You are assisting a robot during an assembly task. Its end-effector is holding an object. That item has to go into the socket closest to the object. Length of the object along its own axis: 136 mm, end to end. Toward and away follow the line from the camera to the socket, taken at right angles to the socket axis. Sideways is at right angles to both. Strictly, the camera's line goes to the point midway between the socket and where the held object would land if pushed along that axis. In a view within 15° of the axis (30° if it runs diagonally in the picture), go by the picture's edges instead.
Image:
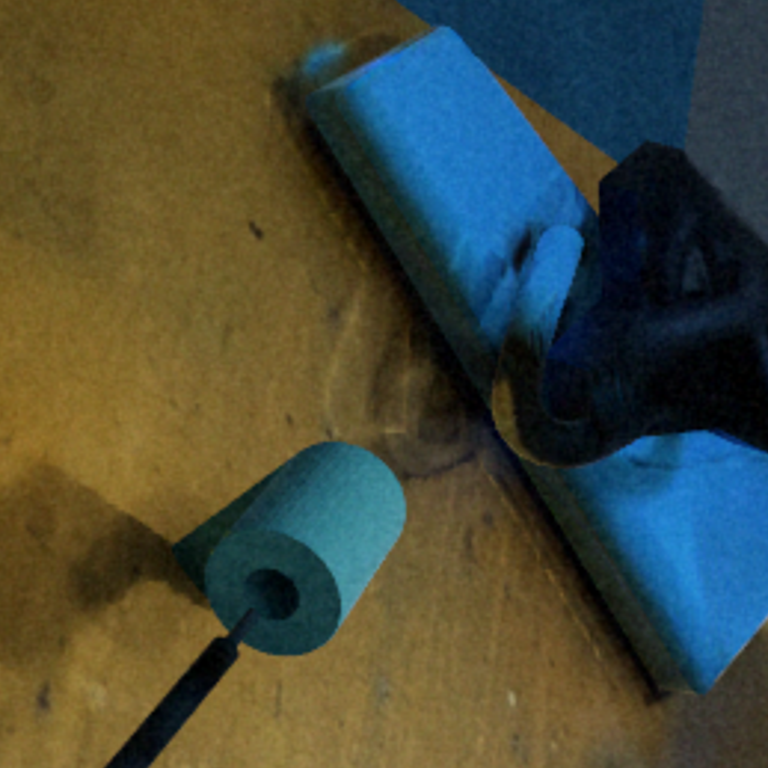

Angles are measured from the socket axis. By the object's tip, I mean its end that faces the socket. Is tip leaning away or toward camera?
toward
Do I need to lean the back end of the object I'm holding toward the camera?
Yes.
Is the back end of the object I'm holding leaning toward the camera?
No.
